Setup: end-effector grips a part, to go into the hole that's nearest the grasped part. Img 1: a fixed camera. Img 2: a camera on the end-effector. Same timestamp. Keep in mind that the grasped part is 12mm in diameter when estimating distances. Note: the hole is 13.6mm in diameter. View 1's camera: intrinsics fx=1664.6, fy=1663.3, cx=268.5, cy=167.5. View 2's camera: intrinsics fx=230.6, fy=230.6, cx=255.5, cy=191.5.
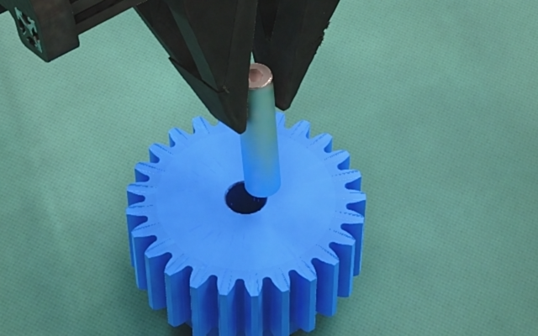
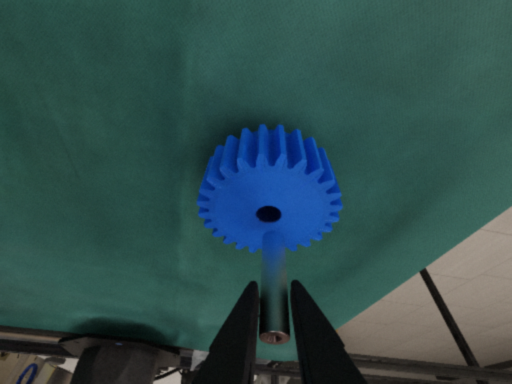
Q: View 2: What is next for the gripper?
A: Swing the part's tail end 5 degrees farther from the camera, pivoting on its leading end. Move the part 2.6 mm left and 6.2 mm closer to the camera. Then guide it straight in.
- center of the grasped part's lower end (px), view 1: (262, 184)
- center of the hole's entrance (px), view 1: (245, 197)
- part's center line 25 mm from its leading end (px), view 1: (258, 132)
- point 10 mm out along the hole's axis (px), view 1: (245, 178)
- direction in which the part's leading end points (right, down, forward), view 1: [0.06, 0.68, 0.73]
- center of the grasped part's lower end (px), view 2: (273, 237)
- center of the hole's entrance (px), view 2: (268, 214)
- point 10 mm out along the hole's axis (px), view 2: (268, 228)
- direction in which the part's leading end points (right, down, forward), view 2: [0.05, -0.61, 0.79]
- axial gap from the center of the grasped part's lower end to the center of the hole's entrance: 10.9 mm
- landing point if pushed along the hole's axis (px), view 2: (273, 222)
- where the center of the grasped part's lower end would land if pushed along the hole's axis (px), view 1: (263, 205)
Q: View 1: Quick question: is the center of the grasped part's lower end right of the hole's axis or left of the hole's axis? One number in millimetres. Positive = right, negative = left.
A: 5.7
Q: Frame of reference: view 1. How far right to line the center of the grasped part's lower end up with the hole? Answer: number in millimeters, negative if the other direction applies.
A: -5.7
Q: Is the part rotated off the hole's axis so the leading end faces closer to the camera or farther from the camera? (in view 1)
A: closer
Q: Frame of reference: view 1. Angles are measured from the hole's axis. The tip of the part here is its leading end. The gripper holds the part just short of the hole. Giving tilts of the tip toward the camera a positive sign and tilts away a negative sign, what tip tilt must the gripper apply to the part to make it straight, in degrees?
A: -3°
